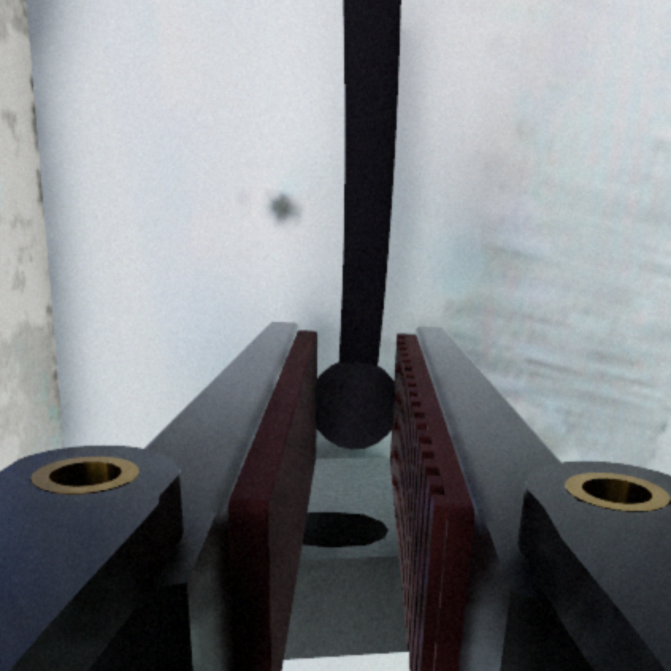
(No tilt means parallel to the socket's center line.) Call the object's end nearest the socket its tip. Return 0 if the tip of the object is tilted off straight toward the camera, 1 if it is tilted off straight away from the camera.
0
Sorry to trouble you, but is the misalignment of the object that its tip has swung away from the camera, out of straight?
No
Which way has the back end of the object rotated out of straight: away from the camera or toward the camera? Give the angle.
Away from the camera, 2°
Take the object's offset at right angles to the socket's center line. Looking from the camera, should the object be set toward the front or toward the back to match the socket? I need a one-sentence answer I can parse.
It should be set toward the front.
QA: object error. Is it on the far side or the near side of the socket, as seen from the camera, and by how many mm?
Far side, 2.0 mm
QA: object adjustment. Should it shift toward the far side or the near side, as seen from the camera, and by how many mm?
Near side, 2.0 mm
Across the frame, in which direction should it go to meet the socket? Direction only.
left
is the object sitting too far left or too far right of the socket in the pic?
too far right
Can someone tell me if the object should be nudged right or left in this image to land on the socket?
It should be nudged left.
